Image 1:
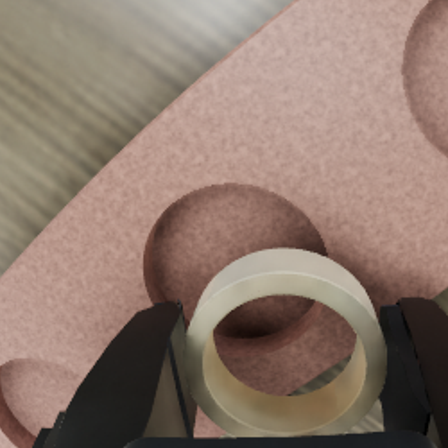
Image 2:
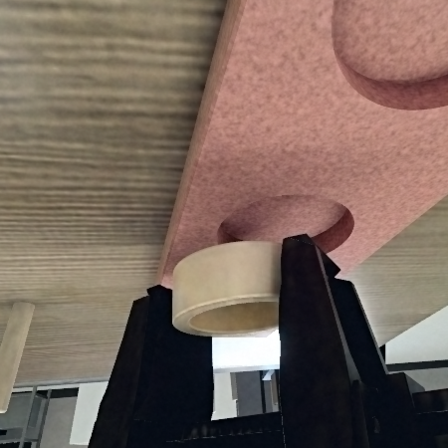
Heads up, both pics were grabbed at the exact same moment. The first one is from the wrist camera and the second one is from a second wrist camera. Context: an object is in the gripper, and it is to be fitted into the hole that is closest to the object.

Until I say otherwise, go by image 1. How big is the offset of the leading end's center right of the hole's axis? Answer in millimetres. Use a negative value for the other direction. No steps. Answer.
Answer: 13.0
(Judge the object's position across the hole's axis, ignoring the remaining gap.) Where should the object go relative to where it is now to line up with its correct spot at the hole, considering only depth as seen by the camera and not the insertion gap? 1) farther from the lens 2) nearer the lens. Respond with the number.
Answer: 2
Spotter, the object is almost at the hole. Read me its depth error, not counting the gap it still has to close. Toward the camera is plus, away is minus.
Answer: -7.2 mm
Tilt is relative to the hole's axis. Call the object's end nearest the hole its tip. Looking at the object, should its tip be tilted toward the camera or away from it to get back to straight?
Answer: toward
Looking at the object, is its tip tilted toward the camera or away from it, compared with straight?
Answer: away
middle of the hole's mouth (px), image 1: (234, 276)
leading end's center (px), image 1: (285, 335)
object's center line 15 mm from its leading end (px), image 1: (284, 370)
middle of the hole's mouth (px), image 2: (285, 235)
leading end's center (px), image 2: (242, 269)
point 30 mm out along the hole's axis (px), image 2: (298, 327)
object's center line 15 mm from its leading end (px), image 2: (246, 319)
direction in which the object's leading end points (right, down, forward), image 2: [-0.11, -0.86, 0.50]
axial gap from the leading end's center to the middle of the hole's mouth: 11.7 mm
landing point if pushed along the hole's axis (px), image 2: (240, 236)
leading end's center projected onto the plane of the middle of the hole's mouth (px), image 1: (285, 310)
